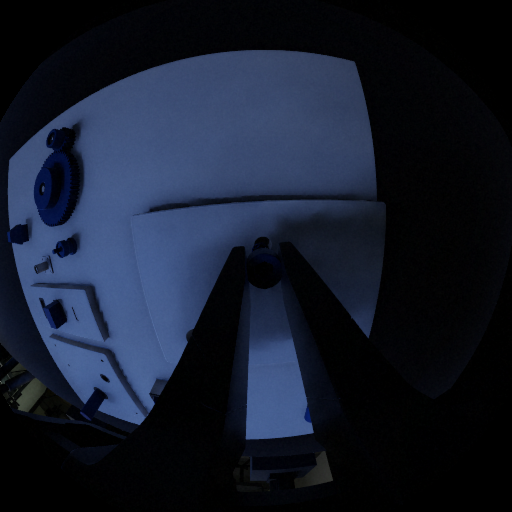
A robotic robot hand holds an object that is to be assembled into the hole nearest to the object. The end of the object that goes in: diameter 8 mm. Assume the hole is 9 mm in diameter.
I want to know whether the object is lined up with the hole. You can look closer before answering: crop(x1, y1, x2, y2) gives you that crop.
crop(220, 220, 320, 320)
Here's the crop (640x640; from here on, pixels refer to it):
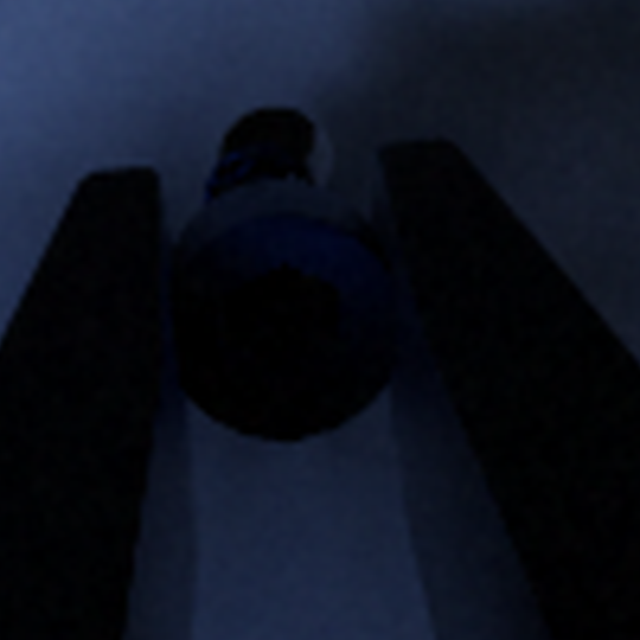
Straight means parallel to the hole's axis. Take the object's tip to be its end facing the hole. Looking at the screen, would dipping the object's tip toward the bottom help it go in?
Yes
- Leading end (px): (259, 194)
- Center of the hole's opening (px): (275, 162)
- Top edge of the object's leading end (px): (260, 139)
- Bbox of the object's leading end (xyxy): [204, 139, 315, 248]
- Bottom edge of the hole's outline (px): (274, 217)
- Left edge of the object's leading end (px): (203, 194)
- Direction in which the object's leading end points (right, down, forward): [-0.02, -0.28, 0.96]
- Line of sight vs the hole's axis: 11.6°
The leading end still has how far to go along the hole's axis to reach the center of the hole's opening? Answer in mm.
Hard to tell from nearly end-on: probably 2 to 13 mm. A look from the side would help.
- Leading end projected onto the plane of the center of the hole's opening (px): (254, 165)
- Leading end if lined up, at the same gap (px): (282, 191)
